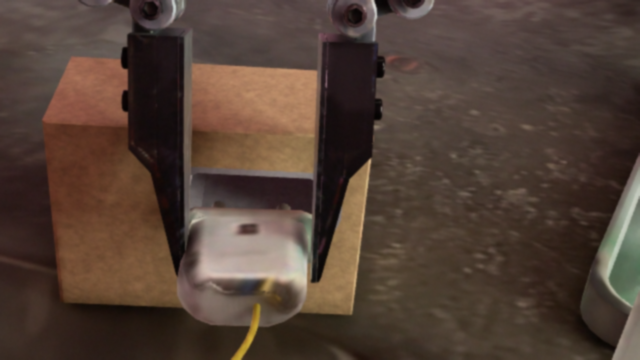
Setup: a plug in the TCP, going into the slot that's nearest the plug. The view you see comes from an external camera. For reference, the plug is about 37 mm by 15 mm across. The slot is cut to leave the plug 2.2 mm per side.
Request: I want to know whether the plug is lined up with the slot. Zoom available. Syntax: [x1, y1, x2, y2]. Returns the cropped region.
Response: [110, 40, 430, 360]
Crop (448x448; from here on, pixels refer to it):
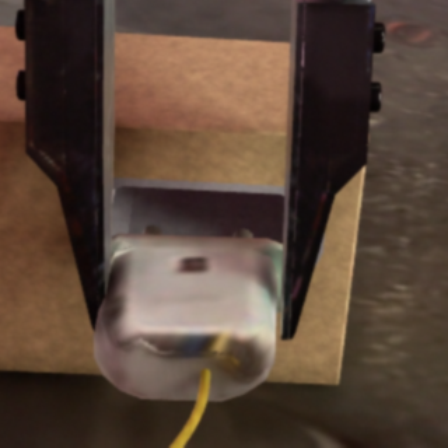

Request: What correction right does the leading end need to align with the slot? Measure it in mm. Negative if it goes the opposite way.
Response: 0
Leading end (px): [198, 232]
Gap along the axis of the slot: 1 mm
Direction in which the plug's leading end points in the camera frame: [-0.02, -0.41, 0.91]

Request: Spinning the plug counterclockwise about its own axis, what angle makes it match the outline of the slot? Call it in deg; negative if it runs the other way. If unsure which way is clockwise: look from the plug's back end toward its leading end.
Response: -1.4

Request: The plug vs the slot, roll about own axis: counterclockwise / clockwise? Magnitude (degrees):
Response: Counterclockwise, 1.4°

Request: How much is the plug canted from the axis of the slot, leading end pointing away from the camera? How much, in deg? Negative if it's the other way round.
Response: 8.9

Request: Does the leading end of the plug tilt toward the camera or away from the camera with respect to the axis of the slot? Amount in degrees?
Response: Away, 8.9°
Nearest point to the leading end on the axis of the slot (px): [199, 234]
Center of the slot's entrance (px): [199, 231]
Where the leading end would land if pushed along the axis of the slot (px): [198, 229]

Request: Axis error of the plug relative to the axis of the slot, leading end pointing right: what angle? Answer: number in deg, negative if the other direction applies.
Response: 1.1
